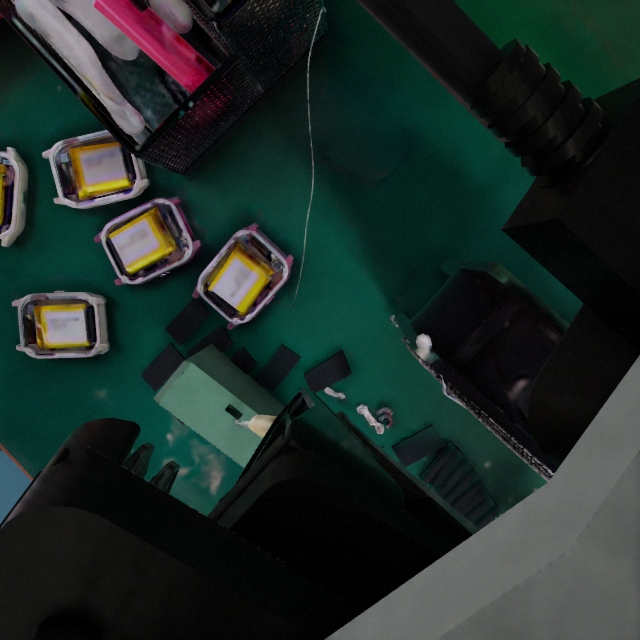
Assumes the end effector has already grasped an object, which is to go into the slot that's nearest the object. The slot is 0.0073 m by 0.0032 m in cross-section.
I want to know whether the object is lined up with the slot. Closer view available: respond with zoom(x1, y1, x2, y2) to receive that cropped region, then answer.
zoom(190, 370, 290, 470)
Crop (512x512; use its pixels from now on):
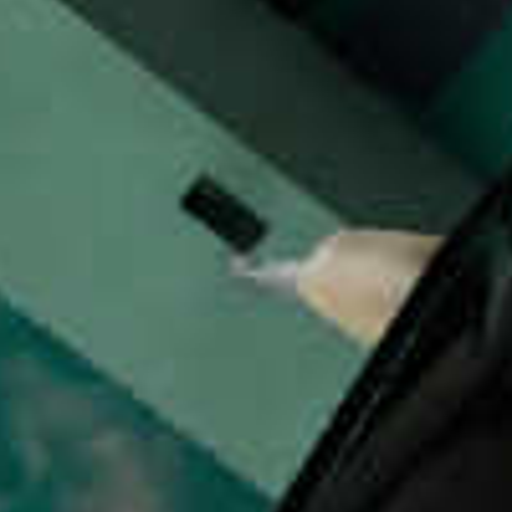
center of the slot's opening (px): (224, 215)
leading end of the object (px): (243, 271)
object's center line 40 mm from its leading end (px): (377, 297)
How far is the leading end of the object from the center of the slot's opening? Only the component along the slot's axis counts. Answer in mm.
Hard to tell from nearly end-on: about 0 to 21 mm. A side view would settle it.
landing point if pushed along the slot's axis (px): (239, 269)
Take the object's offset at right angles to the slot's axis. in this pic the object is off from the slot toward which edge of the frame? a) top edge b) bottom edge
b
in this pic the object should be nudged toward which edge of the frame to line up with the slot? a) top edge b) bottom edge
a
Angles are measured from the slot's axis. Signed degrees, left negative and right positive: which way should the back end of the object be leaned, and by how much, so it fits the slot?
-2°
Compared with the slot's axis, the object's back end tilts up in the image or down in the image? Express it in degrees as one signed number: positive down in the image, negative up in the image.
-3
